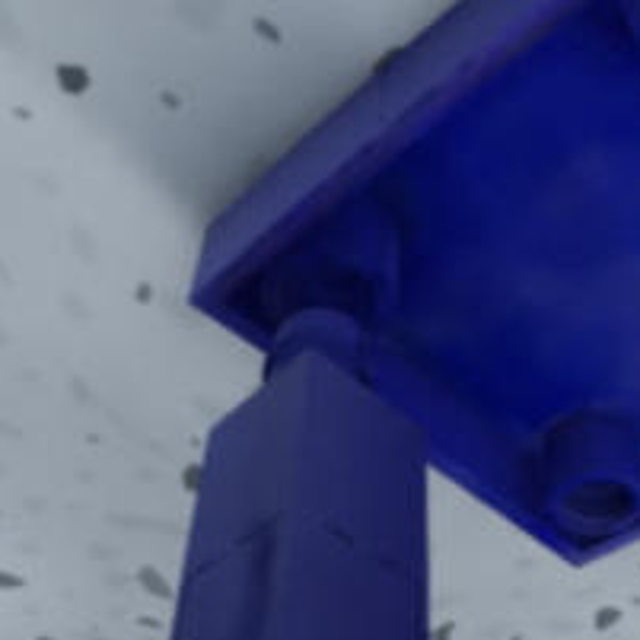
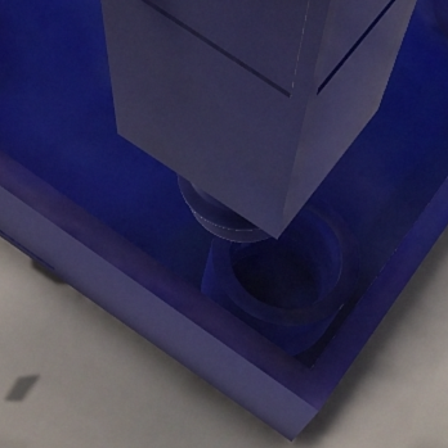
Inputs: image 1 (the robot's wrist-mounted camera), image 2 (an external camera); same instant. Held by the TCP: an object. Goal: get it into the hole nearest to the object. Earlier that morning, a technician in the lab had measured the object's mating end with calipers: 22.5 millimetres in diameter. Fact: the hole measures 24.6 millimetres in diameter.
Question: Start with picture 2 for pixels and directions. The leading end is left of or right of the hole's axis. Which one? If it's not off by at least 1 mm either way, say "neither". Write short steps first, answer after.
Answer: Leading end at x=243, y=194, hole at x=287, y=255
Gap along the axis ≈ 29.3 mm
Pushed straight in, it lands at x=225, y=255
Its miss has a component of 58.0 px left
Scale that way ≈ 4.66 px/mm
Offset = 58.0 / 4.66 = 12.4 mm
So: left
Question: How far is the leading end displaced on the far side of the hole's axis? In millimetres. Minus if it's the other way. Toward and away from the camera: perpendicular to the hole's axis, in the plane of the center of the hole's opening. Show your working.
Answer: Picture 2: leading end at x=243, y=194, hole at x=287, y=255
Picture 1: leading end at x=323, y=345, hole at x=328, y=301
Let g be the gap along the axis, d the offset away from picture 2's camera, and s the offset to the right in picture 2
s ≈ -12.4 mm
In picture 2 it looks 7.0 mm out along the axis: 0.43 g + 0.9 d + 0.07 s = 7.0
In picture 1 it looks 9.4 mm out along the axis: 0.66 g + 0.28 d + 0.69 s = 9.4
Solving: g = 29.5 mm, d = -5.3 mm
So: -5.3
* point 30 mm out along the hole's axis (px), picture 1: x=319, y=390
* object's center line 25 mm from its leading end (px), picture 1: x=316, y=428
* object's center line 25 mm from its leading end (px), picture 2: x=252, y=122
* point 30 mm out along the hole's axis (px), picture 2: x=315, y=194
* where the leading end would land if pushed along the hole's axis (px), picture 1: x=332, y=259
